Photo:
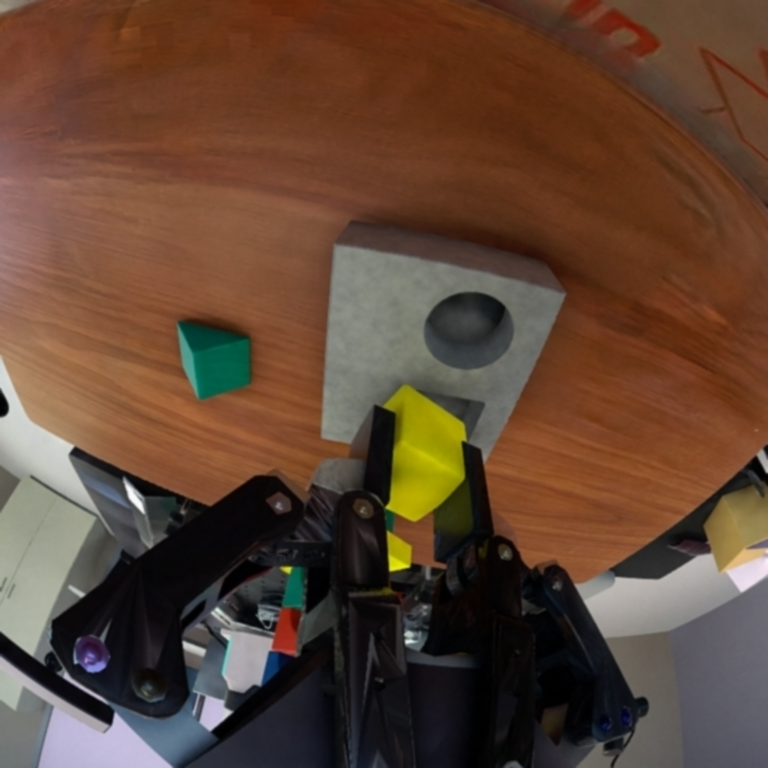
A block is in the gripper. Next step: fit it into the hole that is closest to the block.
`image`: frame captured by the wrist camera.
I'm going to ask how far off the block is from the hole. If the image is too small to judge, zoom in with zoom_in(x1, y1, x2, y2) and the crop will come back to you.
zoom_in(250, 290, 510, 550)
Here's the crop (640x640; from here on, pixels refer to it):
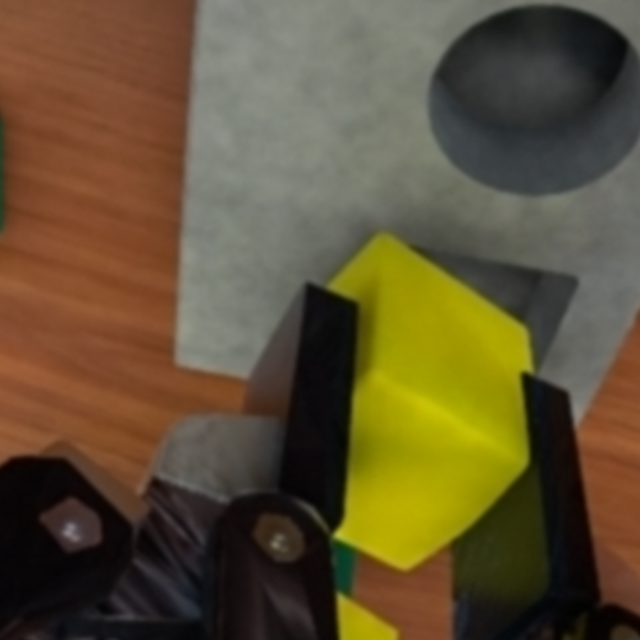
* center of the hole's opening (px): [463, 329]
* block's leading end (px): [396, 337]
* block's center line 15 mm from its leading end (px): [393, 406]
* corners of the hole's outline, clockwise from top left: [390, 242], [581, 277], [524, 401], [356, 374]
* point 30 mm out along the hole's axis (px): [462, 482]
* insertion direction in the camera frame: [0.10, -0.64, 0.76]
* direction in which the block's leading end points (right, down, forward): [0.08, -0.55, 0.83]
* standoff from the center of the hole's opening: 6.5 mm
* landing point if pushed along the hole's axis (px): [398, 307]
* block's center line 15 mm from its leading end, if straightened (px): [390, 413]
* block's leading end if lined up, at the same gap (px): [463, 358]
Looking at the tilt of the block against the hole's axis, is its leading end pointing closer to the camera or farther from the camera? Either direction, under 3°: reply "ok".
farther
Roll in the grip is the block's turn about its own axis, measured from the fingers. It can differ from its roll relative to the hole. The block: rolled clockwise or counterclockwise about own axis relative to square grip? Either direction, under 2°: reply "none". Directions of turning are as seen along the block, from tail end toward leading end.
clockwise
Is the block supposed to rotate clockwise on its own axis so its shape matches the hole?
no
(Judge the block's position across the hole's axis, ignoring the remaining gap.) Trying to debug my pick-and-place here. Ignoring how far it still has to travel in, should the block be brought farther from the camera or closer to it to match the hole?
Farther
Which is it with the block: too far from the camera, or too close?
Too close to the camera, 4.4 mm.
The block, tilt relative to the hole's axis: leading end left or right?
left
